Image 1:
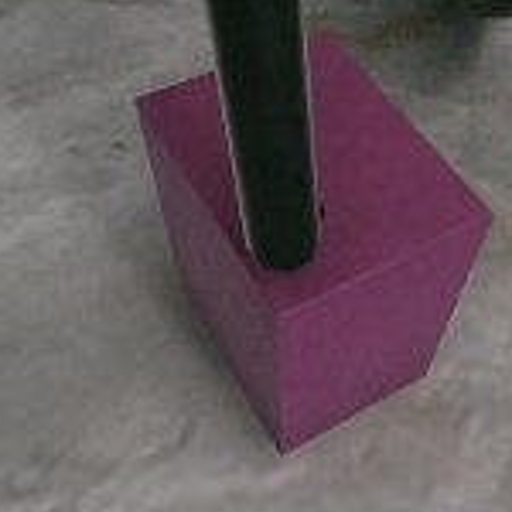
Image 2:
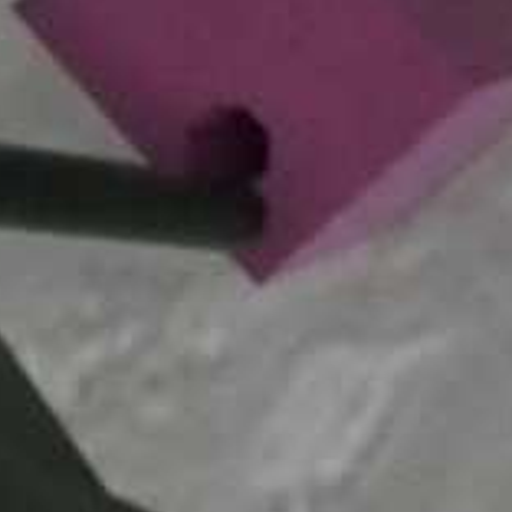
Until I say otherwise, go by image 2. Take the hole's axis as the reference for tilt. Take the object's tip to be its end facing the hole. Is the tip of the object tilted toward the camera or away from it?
toward
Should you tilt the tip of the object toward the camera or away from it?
away
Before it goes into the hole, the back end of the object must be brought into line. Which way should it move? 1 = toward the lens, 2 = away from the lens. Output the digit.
1
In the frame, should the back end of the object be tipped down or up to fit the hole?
down
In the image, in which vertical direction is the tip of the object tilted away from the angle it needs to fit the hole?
Down
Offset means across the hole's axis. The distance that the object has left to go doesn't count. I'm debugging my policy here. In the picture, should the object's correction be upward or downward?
Upward
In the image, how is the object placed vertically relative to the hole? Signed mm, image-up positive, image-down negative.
-7 mm
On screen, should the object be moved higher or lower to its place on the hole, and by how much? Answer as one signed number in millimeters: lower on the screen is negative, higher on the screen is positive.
+7 mm
